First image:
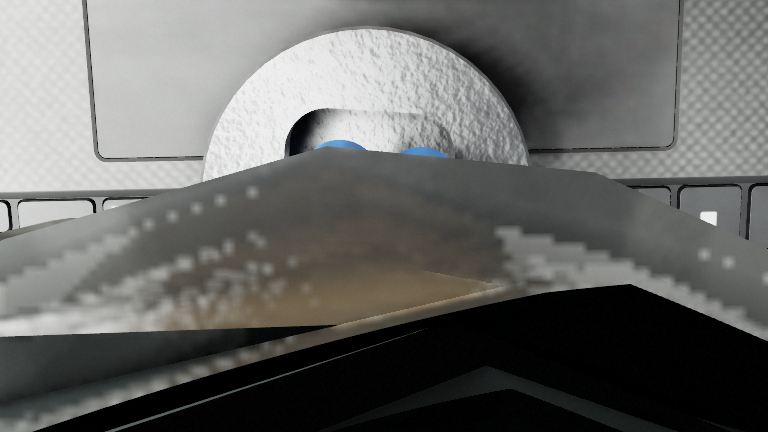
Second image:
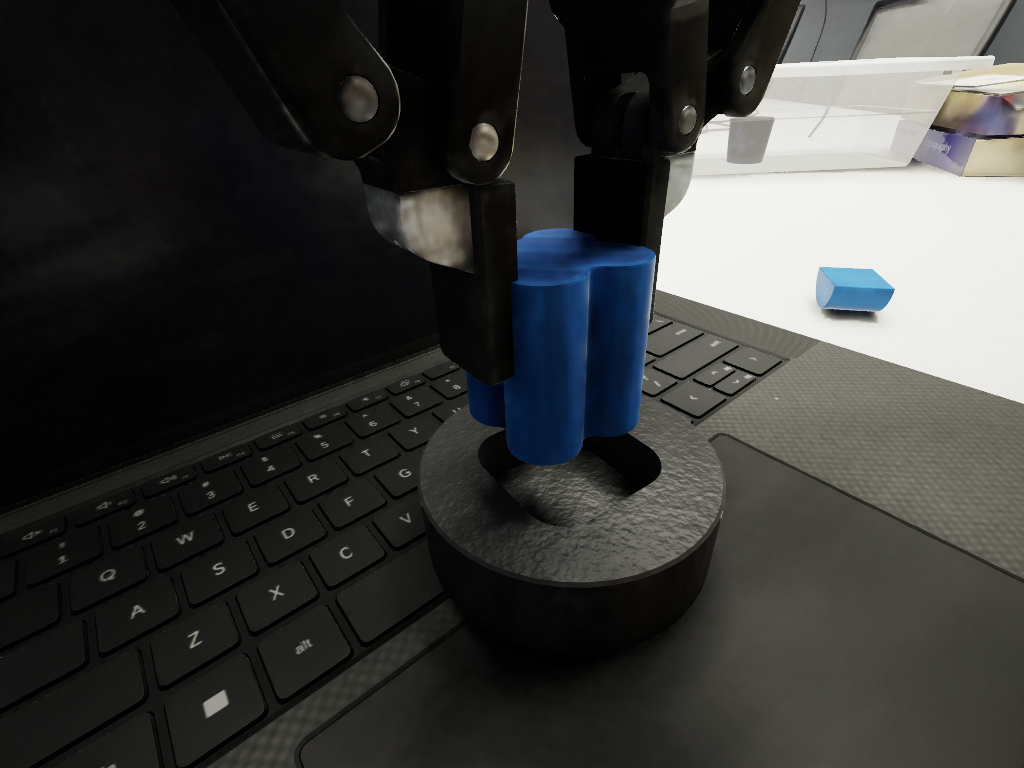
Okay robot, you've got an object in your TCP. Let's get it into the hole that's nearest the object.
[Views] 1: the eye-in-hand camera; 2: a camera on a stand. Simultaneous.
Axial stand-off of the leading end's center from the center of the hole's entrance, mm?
13 mm
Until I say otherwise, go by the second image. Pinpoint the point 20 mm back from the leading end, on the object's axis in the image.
(551, 341)
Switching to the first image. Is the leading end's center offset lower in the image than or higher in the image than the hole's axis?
Lower
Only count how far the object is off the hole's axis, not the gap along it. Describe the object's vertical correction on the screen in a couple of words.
Move it up
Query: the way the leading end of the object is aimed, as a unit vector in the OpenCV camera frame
[-0.01, -0.21, 0.98]
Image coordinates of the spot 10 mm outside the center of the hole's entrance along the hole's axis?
(367, 203)
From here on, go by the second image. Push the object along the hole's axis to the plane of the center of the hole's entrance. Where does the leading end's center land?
(551, 453)
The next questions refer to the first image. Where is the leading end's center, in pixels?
(376, 222)
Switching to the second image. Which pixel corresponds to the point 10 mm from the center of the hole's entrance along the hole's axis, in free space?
(567, 426)
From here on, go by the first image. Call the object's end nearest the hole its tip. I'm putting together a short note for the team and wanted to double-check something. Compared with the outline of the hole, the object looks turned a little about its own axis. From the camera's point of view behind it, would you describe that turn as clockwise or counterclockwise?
Clockwise
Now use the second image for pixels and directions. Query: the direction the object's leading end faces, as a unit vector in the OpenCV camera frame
[0.04, 0.86, 0.50]
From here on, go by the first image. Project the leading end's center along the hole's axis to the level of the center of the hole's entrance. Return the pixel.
(375, 211)
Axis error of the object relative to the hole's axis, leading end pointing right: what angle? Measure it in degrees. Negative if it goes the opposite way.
1
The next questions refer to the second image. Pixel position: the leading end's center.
(551, 412)
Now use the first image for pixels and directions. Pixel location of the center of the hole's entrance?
(367, 196)
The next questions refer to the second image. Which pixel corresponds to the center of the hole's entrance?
(566, 456)
